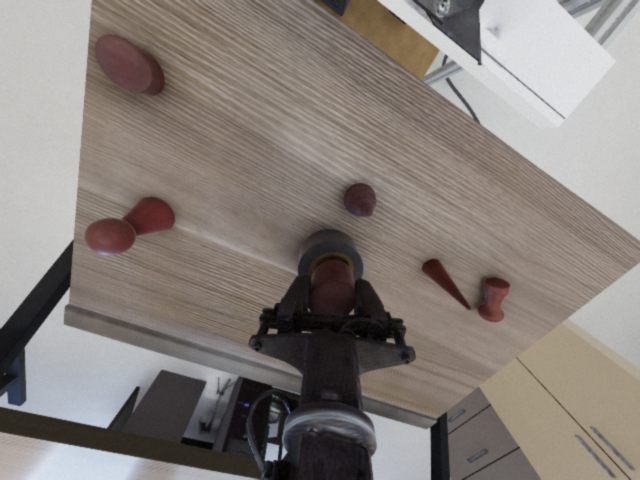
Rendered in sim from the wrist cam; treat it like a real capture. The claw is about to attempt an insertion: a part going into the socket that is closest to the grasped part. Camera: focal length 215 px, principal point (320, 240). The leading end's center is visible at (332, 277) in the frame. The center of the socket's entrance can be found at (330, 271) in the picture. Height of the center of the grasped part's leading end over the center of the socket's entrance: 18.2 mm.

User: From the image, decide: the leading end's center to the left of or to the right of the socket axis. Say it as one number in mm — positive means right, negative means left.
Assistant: 0.7
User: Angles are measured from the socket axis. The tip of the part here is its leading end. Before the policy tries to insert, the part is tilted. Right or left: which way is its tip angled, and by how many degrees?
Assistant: Right, 4 degrees
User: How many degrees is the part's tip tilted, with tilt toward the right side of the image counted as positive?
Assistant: 4°
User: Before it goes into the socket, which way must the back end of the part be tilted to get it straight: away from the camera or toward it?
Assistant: The back end must be tilted 8° away from the camera.
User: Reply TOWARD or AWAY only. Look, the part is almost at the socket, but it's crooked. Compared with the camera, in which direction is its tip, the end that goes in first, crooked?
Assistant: AWAY
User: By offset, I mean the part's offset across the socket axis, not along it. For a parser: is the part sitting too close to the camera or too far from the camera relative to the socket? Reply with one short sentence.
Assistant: It is too close to the camera.
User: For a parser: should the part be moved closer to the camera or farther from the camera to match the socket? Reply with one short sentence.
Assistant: It should be moved farther from the camera.
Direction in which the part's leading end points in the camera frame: [0.05, -0.31, 0.95]
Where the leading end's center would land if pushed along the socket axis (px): (330, 267)
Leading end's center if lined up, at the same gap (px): (332, 281)
